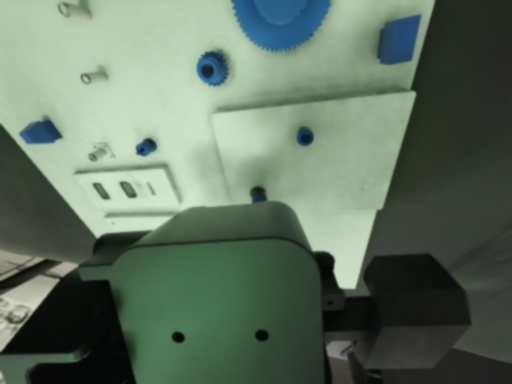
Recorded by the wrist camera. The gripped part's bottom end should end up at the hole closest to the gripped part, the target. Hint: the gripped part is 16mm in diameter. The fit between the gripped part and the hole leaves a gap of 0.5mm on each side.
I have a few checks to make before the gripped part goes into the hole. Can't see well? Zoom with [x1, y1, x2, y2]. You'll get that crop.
[210, 150, 310, 250]
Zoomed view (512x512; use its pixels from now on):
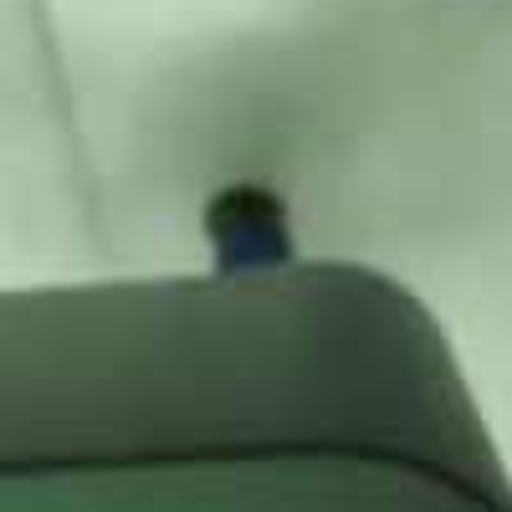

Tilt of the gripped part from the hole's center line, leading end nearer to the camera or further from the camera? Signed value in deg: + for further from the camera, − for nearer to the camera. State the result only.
-4

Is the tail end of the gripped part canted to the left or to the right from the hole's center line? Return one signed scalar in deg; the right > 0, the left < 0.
+7

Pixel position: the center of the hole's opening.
[247, 222]

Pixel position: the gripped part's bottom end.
[254, 250]

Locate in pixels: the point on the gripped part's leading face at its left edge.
[214, 245]

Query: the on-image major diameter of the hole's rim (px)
87

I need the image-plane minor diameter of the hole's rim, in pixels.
70

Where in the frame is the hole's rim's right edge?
[290, 230]

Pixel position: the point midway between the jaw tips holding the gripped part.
[246, 356]

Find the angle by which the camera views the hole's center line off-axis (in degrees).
36

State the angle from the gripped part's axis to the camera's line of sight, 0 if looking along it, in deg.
42

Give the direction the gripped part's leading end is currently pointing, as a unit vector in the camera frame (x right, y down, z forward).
[0.02, -0.64, 0.77]

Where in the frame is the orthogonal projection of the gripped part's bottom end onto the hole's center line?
[245, 232]

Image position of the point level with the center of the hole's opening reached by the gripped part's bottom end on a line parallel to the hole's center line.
[255, 240]
